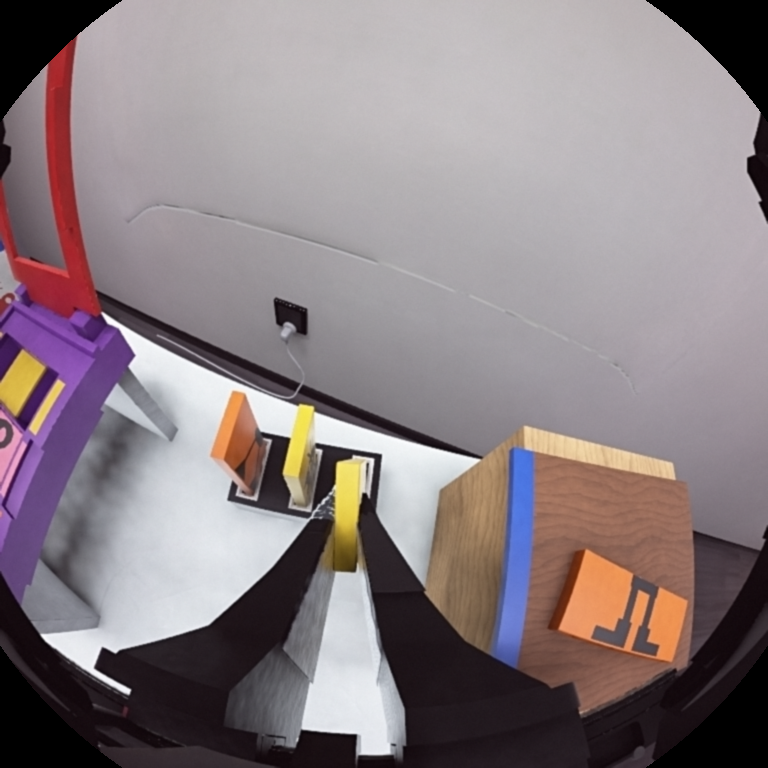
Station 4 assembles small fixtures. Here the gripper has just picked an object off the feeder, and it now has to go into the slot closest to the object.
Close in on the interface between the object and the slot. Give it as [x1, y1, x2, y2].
[220, 280, 500, 560]
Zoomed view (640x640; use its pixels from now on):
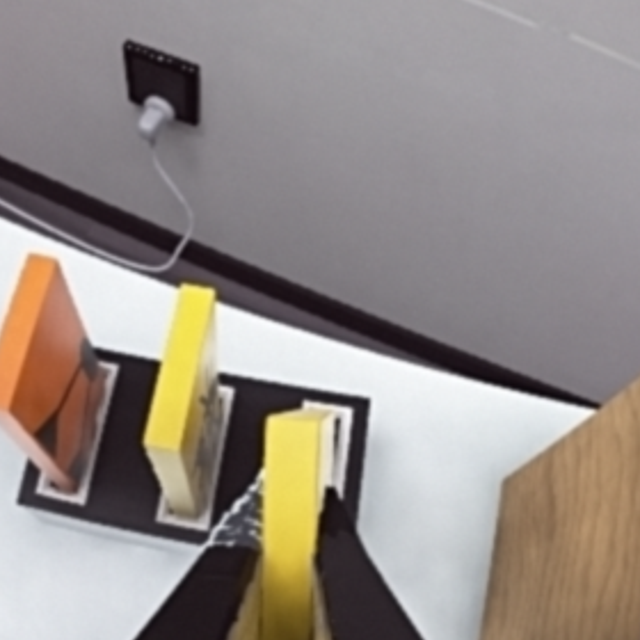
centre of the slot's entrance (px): (319, 474)
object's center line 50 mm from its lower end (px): (306, 502)
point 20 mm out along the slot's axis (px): (327, 456)
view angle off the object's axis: 6°
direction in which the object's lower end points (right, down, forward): [-0.03, 0.22, 0.98]
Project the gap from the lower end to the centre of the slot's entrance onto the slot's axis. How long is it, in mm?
Hard to tell when looking along the axis: probably 8 to 29 mm. A look from the side would settle it.
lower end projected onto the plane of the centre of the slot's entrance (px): (312, 488)
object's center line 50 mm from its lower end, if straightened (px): (346, 414)
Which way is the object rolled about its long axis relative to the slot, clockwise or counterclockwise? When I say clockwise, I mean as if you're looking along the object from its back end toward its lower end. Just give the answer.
counterclockwise
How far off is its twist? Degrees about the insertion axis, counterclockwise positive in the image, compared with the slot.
+5
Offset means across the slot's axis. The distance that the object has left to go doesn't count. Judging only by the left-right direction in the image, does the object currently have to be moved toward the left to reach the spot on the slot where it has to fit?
No
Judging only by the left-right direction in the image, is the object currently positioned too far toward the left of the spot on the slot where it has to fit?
Yes
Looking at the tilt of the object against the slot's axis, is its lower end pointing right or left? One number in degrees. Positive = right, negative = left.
8
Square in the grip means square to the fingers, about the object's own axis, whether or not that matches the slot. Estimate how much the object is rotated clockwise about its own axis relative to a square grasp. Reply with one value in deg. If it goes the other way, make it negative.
2
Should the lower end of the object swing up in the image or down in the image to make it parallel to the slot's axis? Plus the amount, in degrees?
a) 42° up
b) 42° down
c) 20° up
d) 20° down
d
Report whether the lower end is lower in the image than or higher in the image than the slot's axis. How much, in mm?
lower, 4.0 mm
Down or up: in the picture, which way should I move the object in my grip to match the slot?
up
